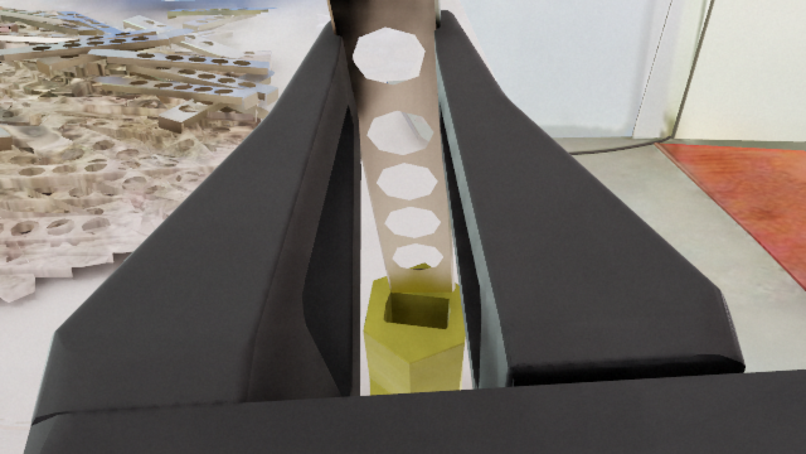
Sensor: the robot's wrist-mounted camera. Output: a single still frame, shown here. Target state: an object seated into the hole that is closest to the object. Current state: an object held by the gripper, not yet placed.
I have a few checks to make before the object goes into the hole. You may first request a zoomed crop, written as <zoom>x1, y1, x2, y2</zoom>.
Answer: <zoom>300, 120, 550, 370</zoom>
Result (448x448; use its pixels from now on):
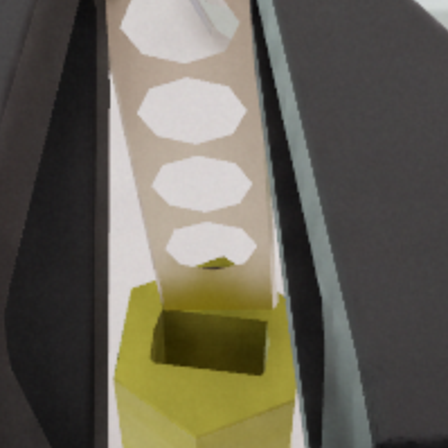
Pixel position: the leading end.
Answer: (219, 289)
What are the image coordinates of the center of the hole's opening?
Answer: (210, 341)
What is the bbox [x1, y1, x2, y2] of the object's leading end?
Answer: [162, 265, 277, 314]
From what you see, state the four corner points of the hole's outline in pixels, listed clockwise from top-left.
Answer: (157, 308), (271, 321), (265, 376), (148, 362)
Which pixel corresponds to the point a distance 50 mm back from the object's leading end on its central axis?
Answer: (192, 70)
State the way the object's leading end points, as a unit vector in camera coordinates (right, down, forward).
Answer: [0.09, 0.57, 0.82]
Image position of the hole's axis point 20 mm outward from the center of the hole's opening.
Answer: (210, 273)
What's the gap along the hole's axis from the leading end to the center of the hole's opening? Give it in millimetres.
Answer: 9.7 mm
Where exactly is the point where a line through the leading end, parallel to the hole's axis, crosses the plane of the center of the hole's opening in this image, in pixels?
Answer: (219, 322)
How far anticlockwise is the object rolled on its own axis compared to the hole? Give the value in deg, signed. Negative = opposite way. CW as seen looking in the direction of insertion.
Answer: 6.4
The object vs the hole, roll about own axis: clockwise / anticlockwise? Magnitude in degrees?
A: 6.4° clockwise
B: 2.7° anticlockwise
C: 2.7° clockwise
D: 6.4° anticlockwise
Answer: D
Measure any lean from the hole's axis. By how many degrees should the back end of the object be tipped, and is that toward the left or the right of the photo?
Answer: 4.1°, toward the right.
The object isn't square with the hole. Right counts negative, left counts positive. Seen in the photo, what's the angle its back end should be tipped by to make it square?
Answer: -4.1°
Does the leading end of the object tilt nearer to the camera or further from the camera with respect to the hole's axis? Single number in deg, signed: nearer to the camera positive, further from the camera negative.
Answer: -0.5
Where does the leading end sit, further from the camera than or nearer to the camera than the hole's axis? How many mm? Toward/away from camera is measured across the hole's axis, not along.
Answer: further, 3.5 mm
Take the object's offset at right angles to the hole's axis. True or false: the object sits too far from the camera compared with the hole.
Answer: True
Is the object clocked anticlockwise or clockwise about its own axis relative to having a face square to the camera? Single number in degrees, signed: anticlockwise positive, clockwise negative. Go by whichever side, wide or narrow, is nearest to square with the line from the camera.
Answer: -7.1
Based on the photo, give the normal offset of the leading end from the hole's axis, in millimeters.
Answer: 3.7 mm
